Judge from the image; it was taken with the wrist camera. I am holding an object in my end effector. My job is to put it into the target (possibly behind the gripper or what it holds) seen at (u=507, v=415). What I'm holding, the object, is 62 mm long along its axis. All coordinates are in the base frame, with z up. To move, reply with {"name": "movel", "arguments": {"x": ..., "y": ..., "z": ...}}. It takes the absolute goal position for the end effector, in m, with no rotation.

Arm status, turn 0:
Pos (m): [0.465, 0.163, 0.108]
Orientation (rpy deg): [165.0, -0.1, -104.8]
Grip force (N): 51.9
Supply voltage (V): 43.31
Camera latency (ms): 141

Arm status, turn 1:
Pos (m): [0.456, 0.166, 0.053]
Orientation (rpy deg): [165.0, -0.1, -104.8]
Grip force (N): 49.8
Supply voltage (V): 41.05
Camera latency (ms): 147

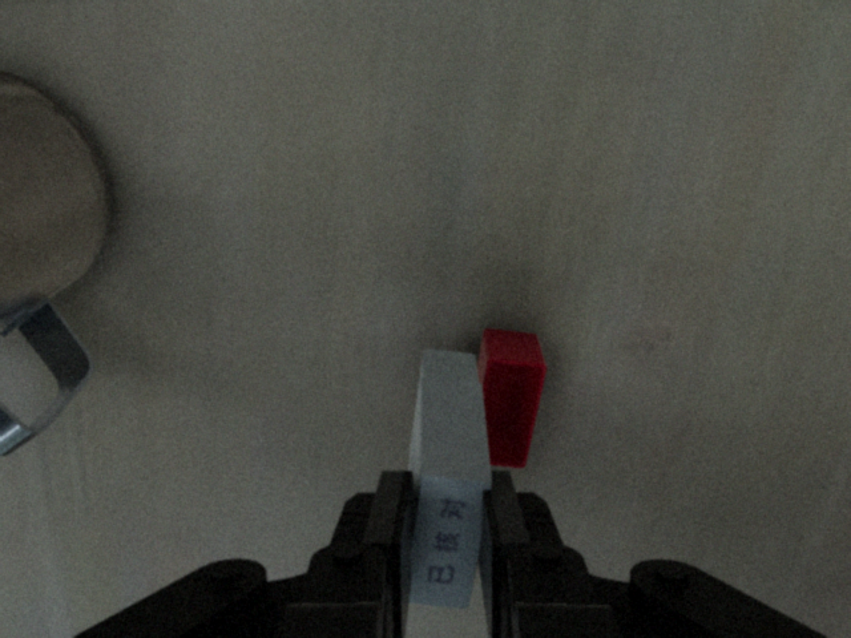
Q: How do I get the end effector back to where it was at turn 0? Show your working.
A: Now at [0.456, 0.166, 0.053]
Move by [0.009, -0.003, 0.055]
x: 0.456 + 0.009 = 0.465
y: 0.166 - 0.003 = 0.163
z: 0.053 + 0.055 = 0.108
=> {"name": "movel", "arguments": {"x": 0.465, "y": 0.163, "z": 0.108}}

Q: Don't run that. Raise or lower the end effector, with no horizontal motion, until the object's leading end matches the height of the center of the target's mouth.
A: {"name": "movel", "arguments": {"x": 0.456, "y": 0.166, "z": 0.050}}
